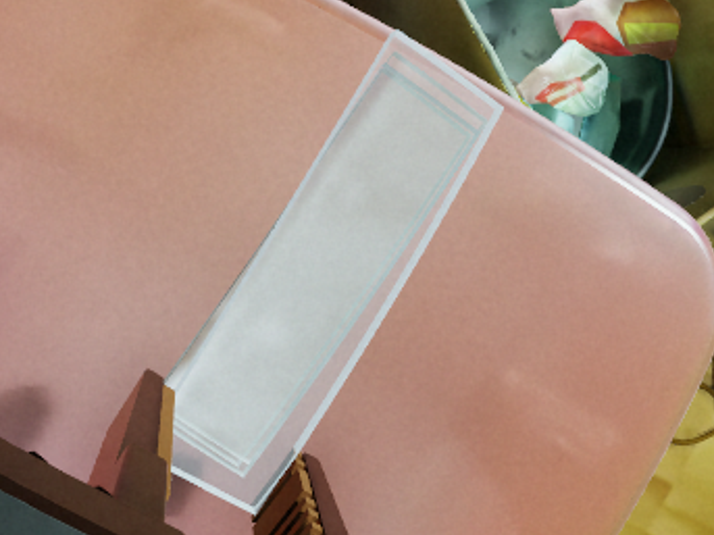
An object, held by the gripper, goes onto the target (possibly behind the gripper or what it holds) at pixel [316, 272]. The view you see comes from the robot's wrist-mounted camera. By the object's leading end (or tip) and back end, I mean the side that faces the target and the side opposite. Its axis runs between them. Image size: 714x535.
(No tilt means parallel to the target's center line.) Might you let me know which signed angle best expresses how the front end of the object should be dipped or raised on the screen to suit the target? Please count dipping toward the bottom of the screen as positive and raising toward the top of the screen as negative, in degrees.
+2.8°
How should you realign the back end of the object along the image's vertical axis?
Tilt it up
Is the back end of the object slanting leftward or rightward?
It slants rightward.
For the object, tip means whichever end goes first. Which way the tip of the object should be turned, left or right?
It should be turned to the right.
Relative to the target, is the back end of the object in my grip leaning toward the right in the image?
Yes
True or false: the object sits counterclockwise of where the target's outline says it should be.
True.
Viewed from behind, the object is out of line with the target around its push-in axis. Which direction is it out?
Counterclockwise
